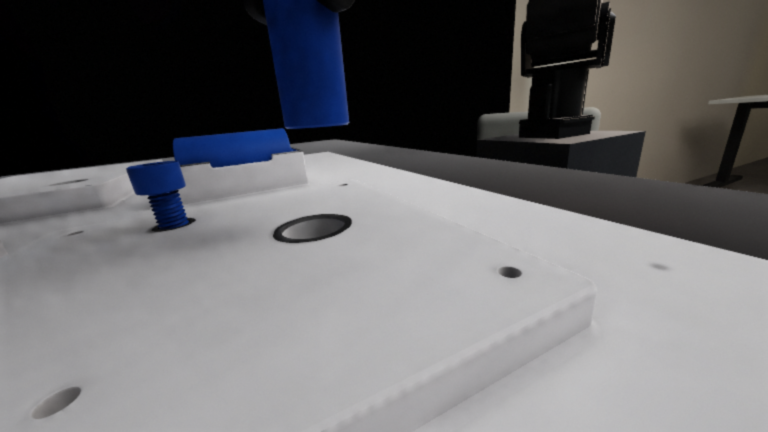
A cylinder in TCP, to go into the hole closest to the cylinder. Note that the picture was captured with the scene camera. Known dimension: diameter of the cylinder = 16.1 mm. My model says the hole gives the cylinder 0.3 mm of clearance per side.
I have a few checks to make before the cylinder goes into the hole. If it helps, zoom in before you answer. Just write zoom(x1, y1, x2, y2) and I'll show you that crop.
zoom(90, 0, 460, 370)
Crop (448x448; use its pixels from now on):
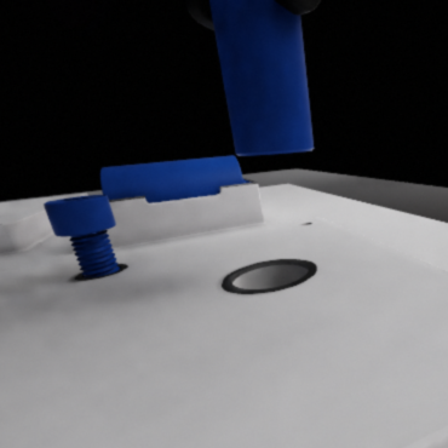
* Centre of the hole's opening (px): (270, 274)
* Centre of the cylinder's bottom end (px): (275, 153)
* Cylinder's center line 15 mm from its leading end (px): (265, 73)
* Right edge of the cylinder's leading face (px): (313, 150)
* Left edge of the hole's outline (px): (231, 280)
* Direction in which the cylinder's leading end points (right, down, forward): [0.07, 0.94, 0.33]
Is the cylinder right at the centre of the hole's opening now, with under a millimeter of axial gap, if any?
No
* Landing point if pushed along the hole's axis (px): (293, 267)
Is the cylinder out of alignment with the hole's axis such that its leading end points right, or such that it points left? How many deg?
1° left
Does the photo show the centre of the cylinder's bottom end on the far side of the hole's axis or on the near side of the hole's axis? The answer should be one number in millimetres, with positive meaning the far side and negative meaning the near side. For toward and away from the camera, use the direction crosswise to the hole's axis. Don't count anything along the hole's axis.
2
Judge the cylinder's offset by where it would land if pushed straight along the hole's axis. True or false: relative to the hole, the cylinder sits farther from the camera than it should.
True
